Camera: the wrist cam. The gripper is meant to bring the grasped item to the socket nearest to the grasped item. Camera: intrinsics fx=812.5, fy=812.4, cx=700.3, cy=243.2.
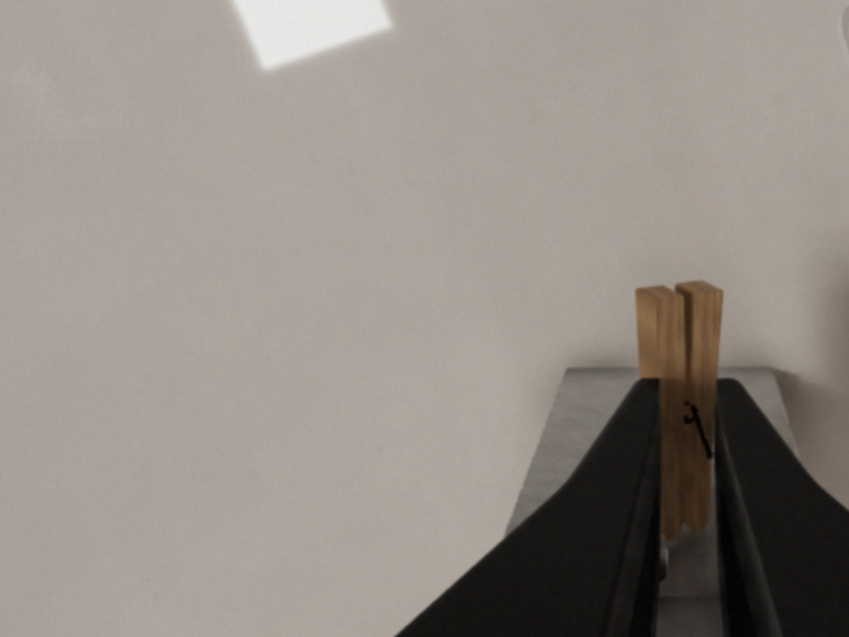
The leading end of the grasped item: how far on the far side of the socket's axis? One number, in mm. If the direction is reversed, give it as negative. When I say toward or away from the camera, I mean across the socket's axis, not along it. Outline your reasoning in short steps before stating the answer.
Leading end at (676, 524), socket at (632, 564)
Gap along the axis ≈ 2.5 mm
Pushed straight in, it lands at (676, 539)
Its miss has a component of 23.7 px away from the camera
Scale that way ≈ 4.03 px/mm
Offset = 23.7 / 4.03 = 5.9 mm
Answer: +5.9
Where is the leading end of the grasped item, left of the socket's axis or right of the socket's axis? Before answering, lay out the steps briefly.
Leading end at (676, 524), socket at (632, 564)
Gap along the axis ≈ 2.5 mm
Pushed straight in, it lands at (676, 539)
Its miss has a component of 43.5 px right
Scale that way ≈ 6.84 px/mm
Offset = 43.5 / 6.84 = 6.4 mm
Answer: Right
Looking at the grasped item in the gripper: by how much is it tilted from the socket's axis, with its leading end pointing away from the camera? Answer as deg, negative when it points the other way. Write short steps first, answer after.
If it were straight, the grasped item would be seen about 58° from end-on
It's seen about 58° from end-on
Its rear end leans 58 - 58 = 0°
Answer: 0
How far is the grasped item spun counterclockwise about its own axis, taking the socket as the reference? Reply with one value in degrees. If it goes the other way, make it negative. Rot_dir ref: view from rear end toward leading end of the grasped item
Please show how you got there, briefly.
Across its leading end, its midline runs from (651, 531) to (699, 517)
Matched to the socket, that would run from (649, 524) to (702, 524)
So it's rolled about 28° counterclockwise
Answer: +28
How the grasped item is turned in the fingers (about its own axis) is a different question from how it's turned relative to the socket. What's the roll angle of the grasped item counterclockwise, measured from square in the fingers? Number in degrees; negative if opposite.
+28
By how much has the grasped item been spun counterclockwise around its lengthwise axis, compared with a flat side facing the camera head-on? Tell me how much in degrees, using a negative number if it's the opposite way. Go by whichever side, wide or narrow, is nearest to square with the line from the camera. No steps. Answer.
+28
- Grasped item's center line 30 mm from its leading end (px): (679, 333)
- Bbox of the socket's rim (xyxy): [596, 547, 667, 581]
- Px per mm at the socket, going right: 7.0
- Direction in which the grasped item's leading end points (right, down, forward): [-0.02, 0.98, 0.21]
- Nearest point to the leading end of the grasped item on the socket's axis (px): (632, 549)
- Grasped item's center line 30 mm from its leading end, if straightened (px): (675, 334)
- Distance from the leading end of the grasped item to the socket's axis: 8.7 mm
